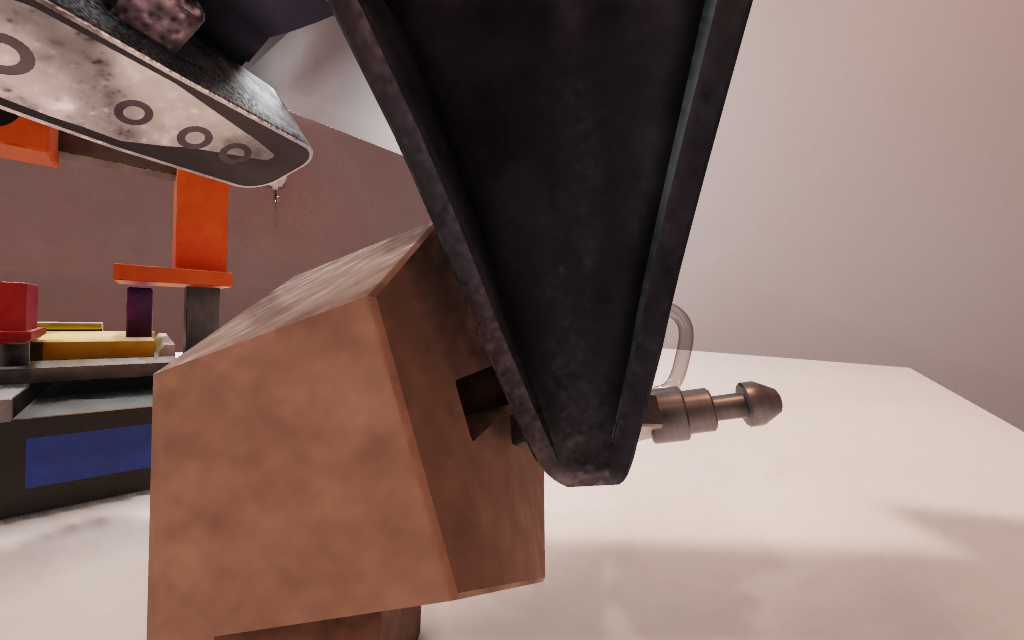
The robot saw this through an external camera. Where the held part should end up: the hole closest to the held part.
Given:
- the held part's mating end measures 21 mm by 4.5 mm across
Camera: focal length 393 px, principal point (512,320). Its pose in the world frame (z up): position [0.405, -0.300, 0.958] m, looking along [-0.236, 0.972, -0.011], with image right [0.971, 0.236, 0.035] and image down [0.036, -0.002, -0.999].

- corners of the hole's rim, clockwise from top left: (454,380), (504,361), (516,402), (472,442)
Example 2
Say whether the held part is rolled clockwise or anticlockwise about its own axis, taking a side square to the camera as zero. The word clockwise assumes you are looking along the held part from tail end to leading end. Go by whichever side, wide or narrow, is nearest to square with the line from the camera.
clockwise
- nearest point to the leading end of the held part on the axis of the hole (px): (503,390)
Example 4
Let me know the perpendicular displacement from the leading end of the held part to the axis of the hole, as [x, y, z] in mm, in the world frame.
[-2.4, -1.3, 6.9]
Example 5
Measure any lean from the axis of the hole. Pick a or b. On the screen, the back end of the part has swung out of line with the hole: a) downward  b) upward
a
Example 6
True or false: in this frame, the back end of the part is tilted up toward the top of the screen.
False
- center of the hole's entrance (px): (491,393)
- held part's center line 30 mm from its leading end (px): (726,406)
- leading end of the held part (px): (519,433)
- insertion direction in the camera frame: [-0.93, 0.30, 0.23]
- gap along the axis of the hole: 0.21 cm
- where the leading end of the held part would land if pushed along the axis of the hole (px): (506,436)
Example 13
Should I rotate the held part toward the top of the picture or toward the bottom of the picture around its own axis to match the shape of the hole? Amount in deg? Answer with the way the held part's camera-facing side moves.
down, 24 deg
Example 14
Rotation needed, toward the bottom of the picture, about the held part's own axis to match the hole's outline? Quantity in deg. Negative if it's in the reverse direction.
24
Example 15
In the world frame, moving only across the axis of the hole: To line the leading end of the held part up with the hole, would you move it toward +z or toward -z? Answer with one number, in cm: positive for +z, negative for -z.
0.69
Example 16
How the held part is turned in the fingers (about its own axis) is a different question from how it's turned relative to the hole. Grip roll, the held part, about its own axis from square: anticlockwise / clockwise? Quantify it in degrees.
clockwise, 25 deg
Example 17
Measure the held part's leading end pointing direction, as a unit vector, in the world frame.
[-0.97, 0.00, -0.23]
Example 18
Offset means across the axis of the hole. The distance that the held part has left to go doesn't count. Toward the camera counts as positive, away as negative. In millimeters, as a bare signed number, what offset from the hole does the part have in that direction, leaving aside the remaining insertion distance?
-2.4
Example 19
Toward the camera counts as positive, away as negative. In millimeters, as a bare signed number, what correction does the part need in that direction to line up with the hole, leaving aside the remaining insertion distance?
2.4
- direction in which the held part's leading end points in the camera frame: [-0.95, 0.19, 0.24]
